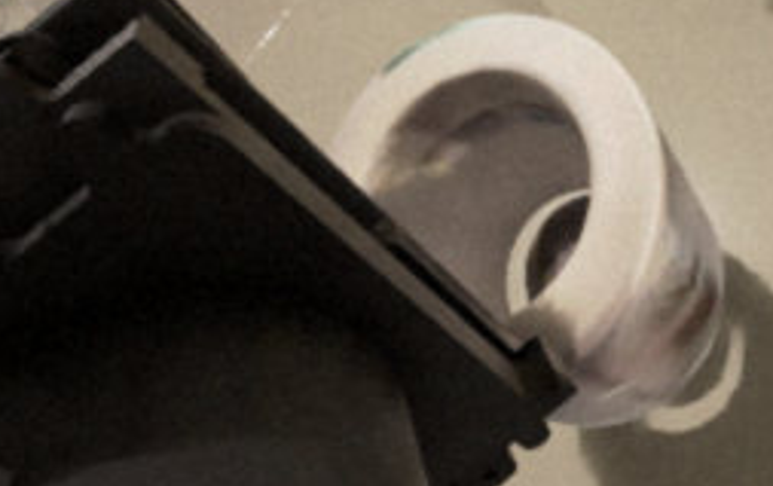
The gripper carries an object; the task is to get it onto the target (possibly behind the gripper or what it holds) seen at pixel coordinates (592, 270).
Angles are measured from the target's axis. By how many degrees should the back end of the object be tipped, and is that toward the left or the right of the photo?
3°, toward the right.
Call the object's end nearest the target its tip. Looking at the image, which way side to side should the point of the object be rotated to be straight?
Left
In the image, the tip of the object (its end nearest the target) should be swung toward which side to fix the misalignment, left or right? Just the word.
left
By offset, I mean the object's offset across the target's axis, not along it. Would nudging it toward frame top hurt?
No
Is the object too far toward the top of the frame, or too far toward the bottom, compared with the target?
Too far toward the bottom
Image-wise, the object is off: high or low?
Low
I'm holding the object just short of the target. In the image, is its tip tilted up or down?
Down
